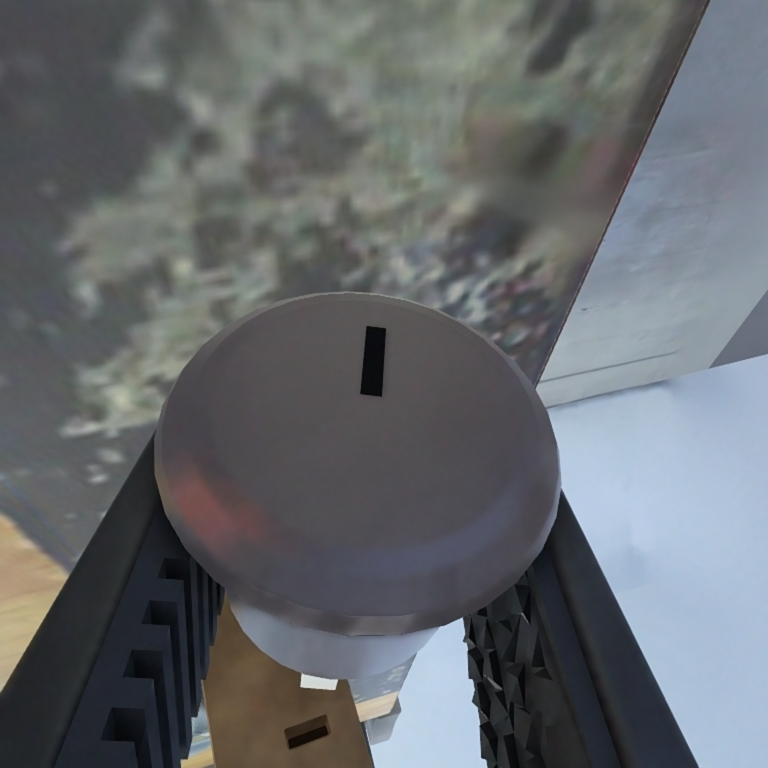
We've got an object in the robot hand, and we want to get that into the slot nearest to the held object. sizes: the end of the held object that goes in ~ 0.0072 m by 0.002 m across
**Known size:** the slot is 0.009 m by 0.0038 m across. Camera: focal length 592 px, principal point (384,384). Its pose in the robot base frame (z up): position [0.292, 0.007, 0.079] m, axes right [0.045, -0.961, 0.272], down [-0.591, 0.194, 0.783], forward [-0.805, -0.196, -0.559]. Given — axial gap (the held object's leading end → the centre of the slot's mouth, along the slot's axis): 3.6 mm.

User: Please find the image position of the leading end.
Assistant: (318,683)
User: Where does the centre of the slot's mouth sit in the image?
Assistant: (307,731)
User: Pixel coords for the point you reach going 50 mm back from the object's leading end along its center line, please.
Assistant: (336,587)
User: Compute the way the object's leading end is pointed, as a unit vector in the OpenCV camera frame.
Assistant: [-0.13, 0.65, 0.75]
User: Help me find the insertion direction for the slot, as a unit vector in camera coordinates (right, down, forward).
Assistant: [-0.08, 0.60, 0.80]
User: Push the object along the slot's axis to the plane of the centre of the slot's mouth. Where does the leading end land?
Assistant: (318,687)
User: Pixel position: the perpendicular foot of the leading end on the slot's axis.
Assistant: (307,729)
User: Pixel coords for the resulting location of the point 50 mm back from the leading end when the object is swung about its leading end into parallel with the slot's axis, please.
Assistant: (316,613)
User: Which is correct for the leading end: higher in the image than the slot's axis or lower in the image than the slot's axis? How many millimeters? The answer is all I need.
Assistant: higher, 8.2 mm
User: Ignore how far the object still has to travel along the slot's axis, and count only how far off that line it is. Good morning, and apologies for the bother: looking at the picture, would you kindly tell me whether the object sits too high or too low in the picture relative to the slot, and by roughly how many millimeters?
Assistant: Too high, by 8.2 mm
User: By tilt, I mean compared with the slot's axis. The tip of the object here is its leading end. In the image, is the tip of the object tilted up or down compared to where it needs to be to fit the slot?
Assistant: down
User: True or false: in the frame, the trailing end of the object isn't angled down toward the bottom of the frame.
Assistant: True
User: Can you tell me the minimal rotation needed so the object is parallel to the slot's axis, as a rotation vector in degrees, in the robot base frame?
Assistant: [0, -3, 4]
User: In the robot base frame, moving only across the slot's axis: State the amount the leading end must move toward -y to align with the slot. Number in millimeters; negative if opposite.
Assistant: -3.8
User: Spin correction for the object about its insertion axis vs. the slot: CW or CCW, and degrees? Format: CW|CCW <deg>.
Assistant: CCW 22.2
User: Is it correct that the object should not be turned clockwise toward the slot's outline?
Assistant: Yes
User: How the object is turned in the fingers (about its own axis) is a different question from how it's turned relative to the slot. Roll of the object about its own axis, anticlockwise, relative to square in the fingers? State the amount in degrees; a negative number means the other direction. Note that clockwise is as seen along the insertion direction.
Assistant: -2.0
